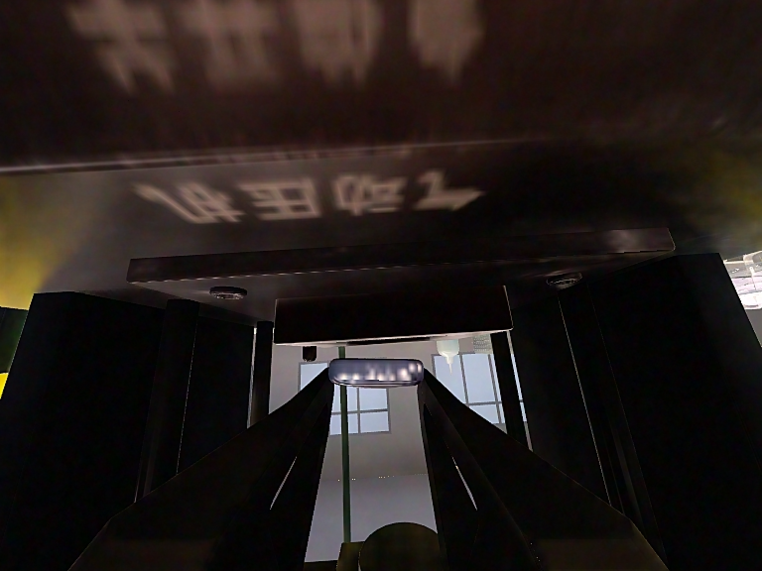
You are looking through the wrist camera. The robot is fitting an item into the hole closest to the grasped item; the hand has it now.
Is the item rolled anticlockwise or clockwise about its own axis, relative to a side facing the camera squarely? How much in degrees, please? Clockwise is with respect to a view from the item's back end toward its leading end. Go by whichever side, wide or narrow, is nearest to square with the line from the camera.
2 degrees clockwise
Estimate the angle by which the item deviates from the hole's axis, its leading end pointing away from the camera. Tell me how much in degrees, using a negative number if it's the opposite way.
+4
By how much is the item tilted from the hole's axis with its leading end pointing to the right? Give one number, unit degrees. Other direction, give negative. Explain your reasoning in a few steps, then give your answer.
Leading end at (375, 360)
10 mm back along its center line: (375, 383)
If it were straight, that would be at (376, 383)
The difference has a component of 1.5 px to the left
At about 2.2 px/mm, that's 1.5 / 2.2 = 0.7 mm
Its back end leans asin(0.7 / 10) = 4° that way, so its leading end points to the right
Answer: +4
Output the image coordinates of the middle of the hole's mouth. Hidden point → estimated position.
(390, 341)
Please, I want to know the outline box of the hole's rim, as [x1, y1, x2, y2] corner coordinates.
[328, 334, 456, 345]
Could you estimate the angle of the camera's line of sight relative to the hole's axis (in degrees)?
88
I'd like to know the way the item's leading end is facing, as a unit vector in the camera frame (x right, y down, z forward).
[0.01, -0.95, 0.33]
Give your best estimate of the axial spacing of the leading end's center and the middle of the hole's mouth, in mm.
8.2
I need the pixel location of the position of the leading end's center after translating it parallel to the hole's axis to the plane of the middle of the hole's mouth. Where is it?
(374, 342)
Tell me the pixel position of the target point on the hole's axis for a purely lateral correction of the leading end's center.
(391, 359)
